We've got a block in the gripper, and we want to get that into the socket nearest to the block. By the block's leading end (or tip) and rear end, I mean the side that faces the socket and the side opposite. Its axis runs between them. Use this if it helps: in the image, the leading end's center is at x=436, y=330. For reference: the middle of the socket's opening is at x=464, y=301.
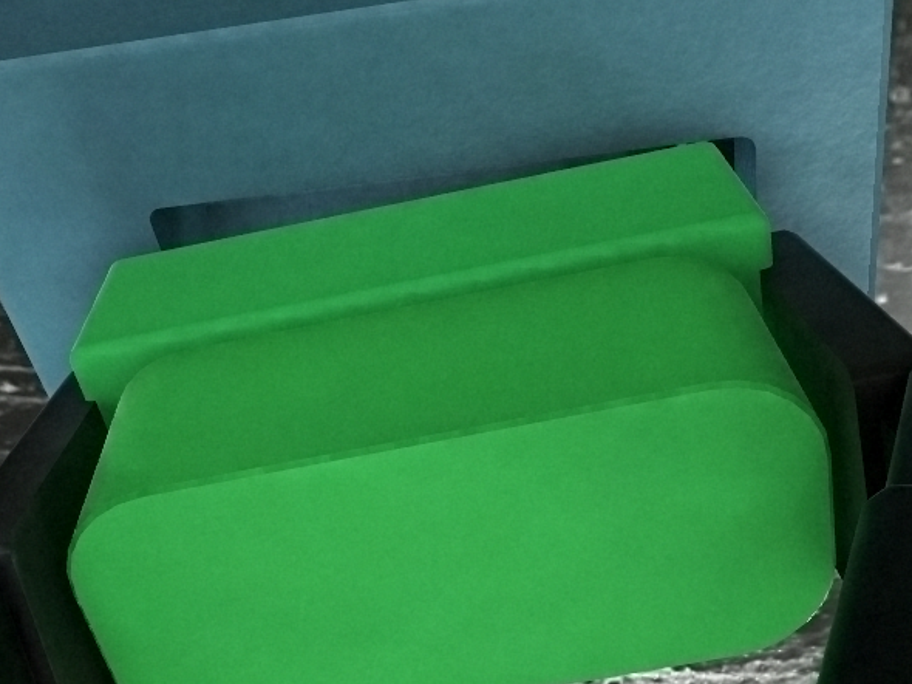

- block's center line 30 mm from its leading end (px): x=451, y=509
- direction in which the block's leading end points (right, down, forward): [-0.03, -0.48, 0.87]
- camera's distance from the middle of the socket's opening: 13.8 cm
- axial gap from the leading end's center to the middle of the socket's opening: 10.9 mm
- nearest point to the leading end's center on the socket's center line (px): x=460, y=362
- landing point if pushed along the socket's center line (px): x=441, y=269

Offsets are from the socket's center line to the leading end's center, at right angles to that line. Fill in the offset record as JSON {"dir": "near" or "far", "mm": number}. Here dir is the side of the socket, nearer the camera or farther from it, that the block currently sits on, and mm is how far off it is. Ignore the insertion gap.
{"dir": "near", "mm": 4.3}

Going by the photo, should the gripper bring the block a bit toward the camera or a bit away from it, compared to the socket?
A bit away from the camera, 4.3 mm.

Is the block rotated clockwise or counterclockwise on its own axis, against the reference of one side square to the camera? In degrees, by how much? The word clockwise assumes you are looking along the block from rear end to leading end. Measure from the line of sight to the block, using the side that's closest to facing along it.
counterclockwise, 7 deg

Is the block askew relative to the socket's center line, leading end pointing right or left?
left

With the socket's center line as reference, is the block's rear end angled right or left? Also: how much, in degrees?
right, 5 deg

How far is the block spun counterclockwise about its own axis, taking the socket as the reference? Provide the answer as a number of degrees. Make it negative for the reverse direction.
1

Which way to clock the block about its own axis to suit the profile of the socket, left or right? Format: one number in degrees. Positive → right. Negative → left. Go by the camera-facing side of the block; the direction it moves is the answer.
1

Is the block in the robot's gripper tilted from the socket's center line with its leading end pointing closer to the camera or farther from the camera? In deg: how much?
farther, 9 deg
